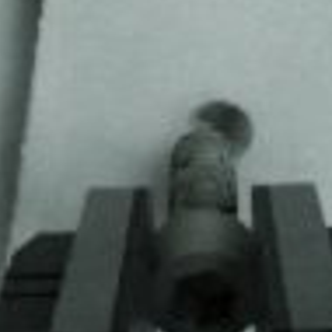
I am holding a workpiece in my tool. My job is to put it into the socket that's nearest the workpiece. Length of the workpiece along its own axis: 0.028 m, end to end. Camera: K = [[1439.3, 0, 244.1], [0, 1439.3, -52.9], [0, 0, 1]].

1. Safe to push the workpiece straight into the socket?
No. Shift the workpiece 1.8 mm right and 1.8 mm toward the camera. Then guide it straight in.
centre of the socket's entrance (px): (217, 133)
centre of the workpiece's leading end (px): (203, 157)
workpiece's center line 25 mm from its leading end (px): (203, 283)
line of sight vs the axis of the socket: 32.2 degrees
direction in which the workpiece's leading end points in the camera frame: [-0.03, -0.40, 0.92]
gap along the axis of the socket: 2.6 mm
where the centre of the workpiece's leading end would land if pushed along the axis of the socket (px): (203, 145)
